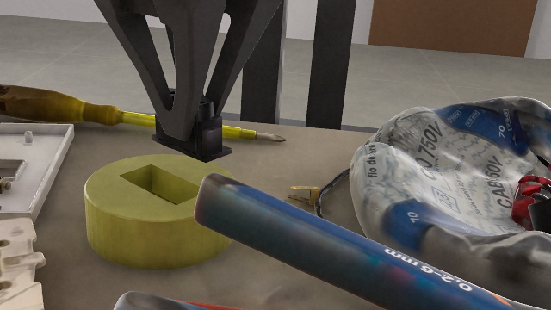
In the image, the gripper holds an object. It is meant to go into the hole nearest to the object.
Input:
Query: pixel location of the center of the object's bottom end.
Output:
[190, 146]

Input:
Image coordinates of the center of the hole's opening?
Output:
[162, 183]

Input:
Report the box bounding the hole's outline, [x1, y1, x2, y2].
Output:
[117, 163, 208, 205]

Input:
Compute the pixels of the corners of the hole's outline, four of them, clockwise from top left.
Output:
[117, 175], [151, 163], [208, 191], [175, 205]

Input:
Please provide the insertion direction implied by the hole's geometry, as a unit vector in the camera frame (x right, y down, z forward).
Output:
[-0.07, 0.92, 0.39]

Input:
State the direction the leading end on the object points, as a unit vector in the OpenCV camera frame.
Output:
[-0.06, 0.92, 0.39]

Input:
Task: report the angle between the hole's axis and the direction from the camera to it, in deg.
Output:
64

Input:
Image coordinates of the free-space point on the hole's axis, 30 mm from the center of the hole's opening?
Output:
[162, 126]

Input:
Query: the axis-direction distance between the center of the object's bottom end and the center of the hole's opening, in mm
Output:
16.3

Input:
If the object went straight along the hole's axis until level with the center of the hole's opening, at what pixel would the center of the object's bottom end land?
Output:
[190, 175]

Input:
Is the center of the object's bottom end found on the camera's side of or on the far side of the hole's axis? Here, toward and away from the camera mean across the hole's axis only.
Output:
far side

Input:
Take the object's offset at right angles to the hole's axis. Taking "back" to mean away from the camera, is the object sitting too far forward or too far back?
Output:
too far back
